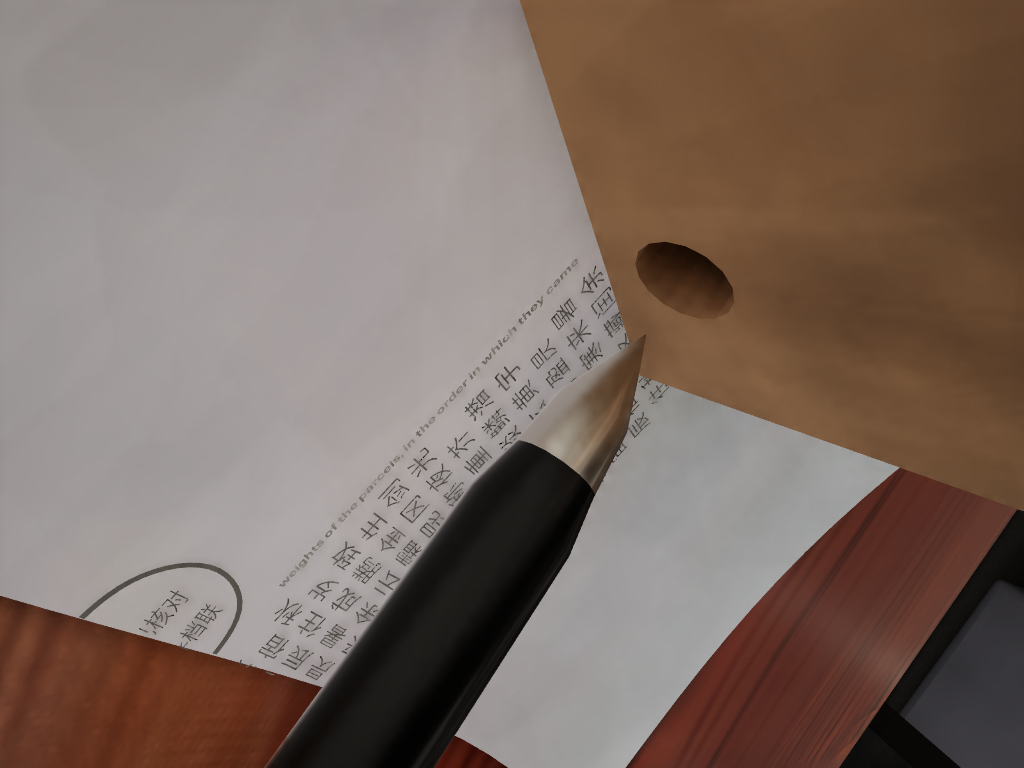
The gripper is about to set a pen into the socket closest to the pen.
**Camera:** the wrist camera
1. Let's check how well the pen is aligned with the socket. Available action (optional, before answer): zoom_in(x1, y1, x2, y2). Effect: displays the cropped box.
zoom_in(300, 140, 790, 630)
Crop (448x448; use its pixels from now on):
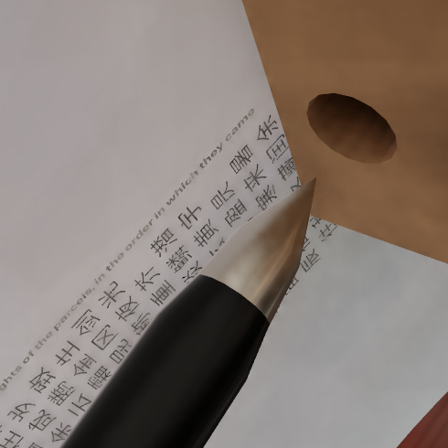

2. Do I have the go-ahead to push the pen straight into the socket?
Yes. It's lined up and straight, so slide it straight in.

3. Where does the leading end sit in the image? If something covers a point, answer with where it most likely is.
(316, 177)

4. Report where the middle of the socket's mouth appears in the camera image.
(350, 129)

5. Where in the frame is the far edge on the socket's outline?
(335, 152)

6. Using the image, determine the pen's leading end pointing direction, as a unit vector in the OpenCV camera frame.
[0.57, -0.77, 0.30]

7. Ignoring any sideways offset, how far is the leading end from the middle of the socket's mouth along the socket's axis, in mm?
6.3 mm

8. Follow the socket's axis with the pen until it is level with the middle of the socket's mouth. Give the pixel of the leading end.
(347, 130)

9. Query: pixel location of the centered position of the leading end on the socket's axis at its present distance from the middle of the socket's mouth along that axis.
(319, 176)

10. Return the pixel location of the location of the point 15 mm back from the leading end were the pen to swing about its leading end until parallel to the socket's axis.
(233, 301)
